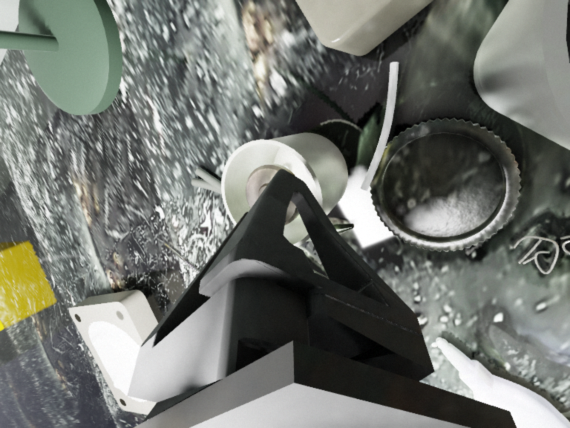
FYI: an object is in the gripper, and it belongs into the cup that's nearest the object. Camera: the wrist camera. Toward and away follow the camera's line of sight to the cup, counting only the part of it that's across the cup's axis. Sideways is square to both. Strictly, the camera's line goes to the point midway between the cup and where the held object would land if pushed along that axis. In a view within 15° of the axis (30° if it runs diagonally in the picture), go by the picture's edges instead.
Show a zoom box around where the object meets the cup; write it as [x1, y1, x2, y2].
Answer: [170, 30, 390, 250]
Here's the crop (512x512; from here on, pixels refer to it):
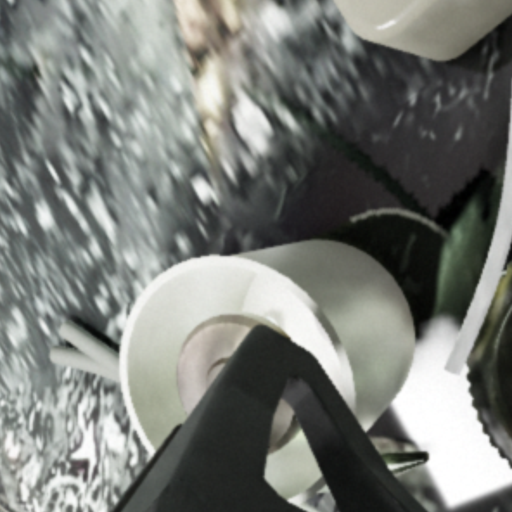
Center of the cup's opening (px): [229, 391]
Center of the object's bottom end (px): [247, 383]
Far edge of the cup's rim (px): [147, 439]
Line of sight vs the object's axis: 34°
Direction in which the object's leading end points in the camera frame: [0.47, -0.31, 0.83]
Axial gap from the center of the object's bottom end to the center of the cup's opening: 5.1 mm
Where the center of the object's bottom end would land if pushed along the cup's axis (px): [258, 376]

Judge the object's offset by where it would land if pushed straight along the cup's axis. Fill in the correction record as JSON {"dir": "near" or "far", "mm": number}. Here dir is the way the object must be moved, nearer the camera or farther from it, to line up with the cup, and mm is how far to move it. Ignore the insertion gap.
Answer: {"dir": "far", "mm": 8.6}

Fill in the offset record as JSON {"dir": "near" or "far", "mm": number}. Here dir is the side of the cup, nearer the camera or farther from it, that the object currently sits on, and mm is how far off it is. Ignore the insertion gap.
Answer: {"dir": "near", "mm": 8.6}

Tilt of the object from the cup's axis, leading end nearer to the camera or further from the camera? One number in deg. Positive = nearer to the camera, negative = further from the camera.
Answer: 1

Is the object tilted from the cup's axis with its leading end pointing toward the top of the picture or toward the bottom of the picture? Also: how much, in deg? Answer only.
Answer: 2° down
